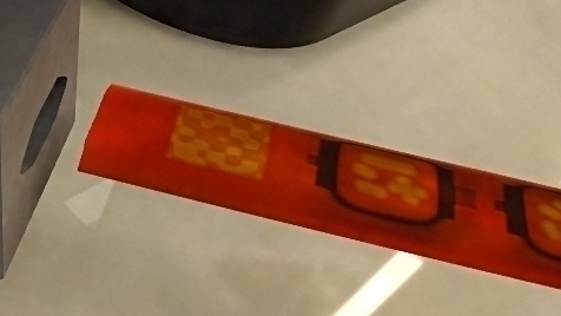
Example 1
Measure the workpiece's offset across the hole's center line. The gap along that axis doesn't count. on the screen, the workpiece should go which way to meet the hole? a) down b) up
a
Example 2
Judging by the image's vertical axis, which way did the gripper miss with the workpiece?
Up
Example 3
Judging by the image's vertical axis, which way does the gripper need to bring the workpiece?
Down
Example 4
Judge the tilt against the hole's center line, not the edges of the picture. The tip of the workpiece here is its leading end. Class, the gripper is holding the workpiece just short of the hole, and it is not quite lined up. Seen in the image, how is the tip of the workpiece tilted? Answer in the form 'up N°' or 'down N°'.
up 2°
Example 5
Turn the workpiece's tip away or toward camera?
away
